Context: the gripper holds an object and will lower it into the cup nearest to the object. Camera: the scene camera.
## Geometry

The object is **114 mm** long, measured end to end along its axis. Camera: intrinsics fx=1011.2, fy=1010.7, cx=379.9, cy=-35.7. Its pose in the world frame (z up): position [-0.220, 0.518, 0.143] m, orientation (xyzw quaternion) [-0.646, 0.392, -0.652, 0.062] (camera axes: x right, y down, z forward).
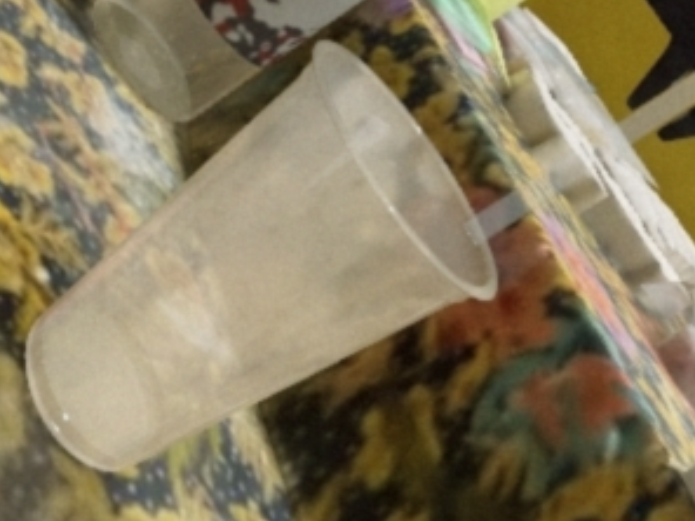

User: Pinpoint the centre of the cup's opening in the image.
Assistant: (409, 162)
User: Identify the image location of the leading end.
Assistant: (469, 235)
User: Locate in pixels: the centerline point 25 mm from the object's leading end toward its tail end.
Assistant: (543, 186)
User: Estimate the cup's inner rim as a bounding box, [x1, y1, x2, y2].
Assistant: [324, 50, 491, 284]
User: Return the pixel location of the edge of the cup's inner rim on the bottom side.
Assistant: (489, 282)
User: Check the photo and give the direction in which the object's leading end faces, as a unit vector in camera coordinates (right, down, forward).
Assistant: [-0.84, 0.47, -0.26]
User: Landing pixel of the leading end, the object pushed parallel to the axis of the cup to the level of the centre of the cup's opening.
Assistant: (461, 240)
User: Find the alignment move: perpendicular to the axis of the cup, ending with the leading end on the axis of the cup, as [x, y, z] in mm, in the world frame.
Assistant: [15.6, 19.4, 0.0]
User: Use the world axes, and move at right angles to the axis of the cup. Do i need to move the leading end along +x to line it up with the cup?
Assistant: yes
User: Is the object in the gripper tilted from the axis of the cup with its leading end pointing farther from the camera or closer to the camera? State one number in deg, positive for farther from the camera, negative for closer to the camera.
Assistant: -24
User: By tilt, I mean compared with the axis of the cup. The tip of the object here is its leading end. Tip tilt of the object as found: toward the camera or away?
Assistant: As found, the tip is tilted 24° toward the camera.
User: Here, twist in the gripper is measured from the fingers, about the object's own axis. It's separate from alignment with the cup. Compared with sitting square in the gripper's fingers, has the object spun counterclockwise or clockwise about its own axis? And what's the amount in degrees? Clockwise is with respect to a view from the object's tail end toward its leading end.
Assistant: Hard to tell from this view: somewhere between 29 deg clockwise and 11 deg counterclockwise. A closer look or another angle would help.
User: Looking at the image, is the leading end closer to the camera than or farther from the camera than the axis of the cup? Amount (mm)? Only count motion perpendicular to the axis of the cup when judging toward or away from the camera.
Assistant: Unclear from this view: probably between 4 mm closer and 8 mm farther. I'd look again from closer, or from another side.
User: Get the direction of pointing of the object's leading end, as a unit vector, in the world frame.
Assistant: [-0.30, 0.29, -0.91]
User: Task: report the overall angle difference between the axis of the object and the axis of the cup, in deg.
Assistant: 25
